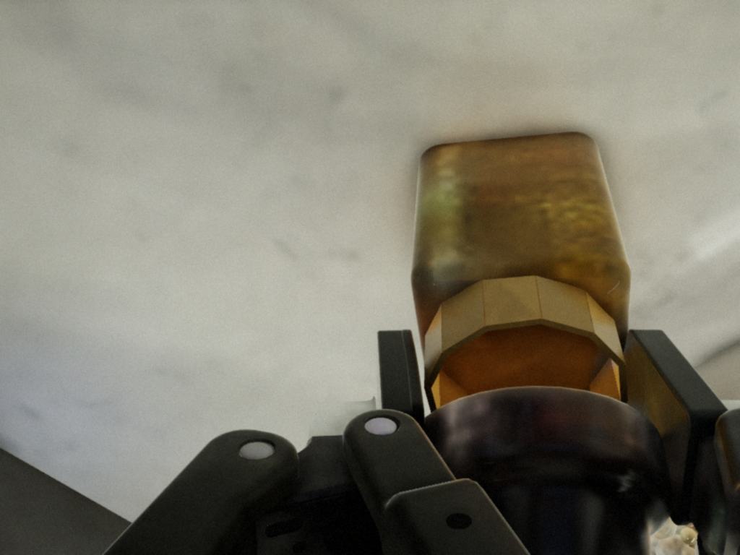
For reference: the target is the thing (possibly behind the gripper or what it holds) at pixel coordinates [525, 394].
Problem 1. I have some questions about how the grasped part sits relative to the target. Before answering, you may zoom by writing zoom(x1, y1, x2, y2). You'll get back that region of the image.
zoom(310, 125, 740, 555)
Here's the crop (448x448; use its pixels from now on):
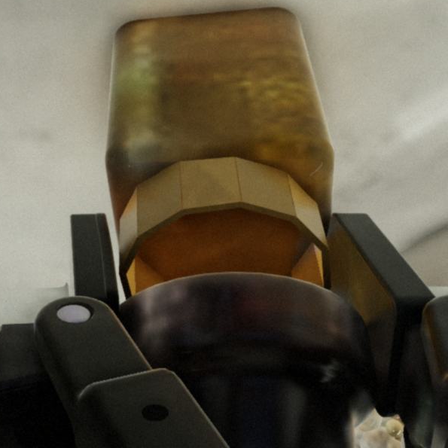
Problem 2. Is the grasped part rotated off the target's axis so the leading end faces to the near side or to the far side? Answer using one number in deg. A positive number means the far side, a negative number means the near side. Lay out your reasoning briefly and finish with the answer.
Leading end at [229, 331]
20 mm back along its center line: [238, 440]
If it were straight, that would be at [241, 429]
The difference has a component of 13.1 px to the far side
At about 3.6 px/mm, that's 13.1 / 3.6 = 3.6 mm
Its tail end leans asin(3.6 / 20) = 10° that way, so its leading end points to the near side
Answer: -10
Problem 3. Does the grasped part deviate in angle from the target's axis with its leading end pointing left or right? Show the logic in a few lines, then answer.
Leading end at [229, 331]
20 mm back along its center line: [238, 440]
If it were straight, that would be at [241, 429]
The difference has a component of 4.0 px left
At about 6.27 px/mm, that's 4.0 / 6.27 = 0.6 mm
Its tail end leans asin(0.6 / 20) = 2° that way, so its leading end points right
Answer: right
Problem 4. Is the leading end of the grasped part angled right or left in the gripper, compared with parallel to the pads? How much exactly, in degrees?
4° right
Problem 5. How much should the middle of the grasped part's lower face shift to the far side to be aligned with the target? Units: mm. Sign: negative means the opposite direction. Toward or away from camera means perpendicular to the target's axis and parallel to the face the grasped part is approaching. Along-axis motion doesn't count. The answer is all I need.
-3.4
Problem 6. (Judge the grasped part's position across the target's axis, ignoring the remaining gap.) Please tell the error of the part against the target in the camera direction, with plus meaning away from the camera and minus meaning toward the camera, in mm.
+3.4 mm
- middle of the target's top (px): [224, 280]
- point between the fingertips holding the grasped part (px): [210, 254]
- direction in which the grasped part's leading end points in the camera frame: [0.06, -0.76, 0.65]
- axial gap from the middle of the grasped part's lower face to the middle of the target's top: 9.3 mm
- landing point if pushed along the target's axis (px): [225, 293]
